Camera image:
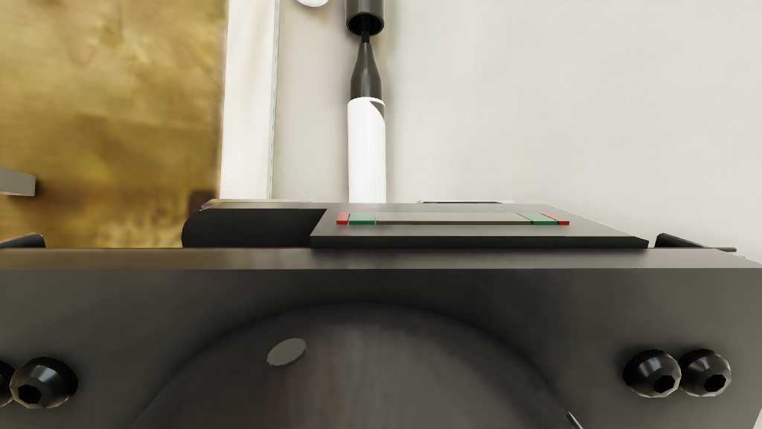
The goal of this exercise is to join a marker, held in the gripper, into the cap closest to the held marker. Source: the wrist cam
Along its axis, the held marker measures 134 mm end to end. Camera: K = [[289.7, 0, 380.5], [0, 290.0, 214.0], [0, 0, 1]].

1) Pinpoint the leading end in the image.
(365, 30)
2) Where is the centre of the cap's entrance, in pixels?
(365, 25)
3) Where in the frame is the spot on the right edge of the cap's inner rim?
(381, 25)
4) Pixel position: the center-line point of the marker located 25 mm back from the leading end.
(366, 84)
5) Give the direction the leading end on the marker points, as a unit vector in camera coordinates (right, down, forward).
[-0.01, -1.00, 0.01]
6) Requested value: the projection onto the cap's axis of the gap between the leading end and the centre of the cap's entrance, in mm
1
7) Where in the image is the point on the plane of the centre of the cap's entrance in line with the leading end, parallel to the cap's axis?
(365, 29)
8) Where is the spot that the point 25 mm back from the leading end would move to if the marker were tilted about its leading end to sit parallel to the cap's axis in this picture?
(366, 84)
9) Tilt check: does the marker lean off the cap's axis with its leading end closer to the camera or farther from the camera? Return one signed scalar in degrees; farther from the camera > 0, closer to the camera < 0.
1
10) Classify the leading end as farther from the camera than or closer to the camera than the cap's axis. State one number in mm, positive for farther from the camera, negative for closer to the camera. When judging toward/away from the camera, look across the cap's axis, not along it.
3
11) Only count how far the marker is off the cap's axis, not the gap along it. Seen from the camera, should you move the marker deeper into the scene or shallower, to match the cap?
Shallower
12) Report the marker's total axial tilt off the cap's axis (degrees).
1
